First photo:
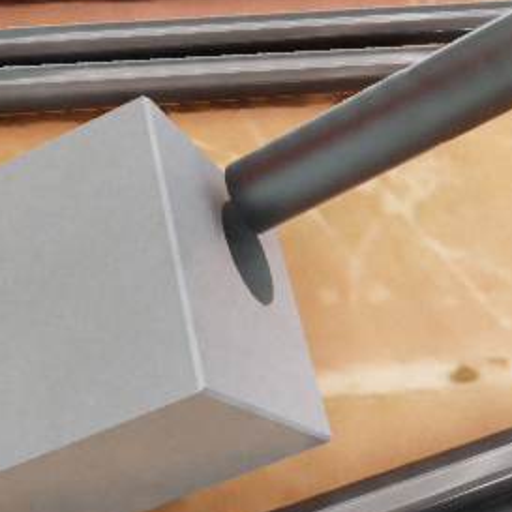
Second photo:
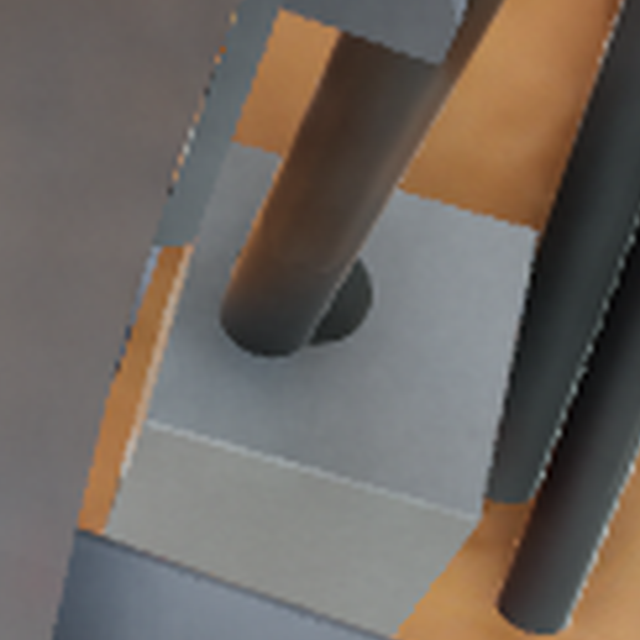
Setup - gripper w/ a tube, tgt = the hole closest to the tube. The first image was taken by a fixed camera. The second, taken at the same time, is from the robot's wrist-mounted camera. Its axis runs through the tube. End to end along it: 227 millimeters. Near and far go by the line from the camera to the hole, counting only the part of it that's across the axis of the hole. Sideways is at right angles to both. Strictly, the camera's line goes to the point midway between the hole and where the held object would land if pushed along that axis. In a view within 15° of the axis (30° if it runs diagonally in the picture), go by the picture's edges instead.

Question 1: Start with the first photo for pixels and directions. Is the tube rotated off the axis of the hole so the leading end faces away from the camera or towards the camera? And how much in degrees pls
6° away

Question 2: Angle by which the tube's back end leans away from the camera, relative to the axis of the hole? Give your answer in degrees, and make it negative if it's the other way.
-6

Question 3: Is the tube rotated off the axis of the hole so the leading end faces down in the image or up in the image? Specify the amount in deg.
3° down

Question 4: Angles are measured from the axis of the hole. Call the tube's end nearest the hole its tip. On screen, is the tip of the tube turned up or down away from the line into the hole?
down

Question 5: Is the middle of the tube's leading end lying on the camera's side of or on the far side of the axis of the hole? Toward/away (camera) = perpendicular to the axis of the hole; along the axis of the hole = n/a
Camera's side
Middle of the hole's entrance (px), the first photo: [248, 252]
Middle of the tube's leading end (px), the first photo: [246, 198]
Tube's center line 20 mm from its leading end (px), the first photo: [370, 134]
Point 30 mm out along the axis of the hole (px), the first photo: [434, 173]
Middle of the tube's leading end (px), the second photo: [266, 316]
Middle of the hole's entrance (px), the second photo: [302, 284]
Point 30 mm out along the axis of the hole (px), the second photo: [359, 157]
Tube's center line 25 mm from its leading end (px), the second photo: [306, 236]
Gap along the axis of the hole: 4 mm
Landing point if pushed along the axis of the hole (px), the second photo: [259, 333]
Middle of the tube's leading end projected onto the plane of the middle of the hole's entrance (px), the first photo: [218, 210]
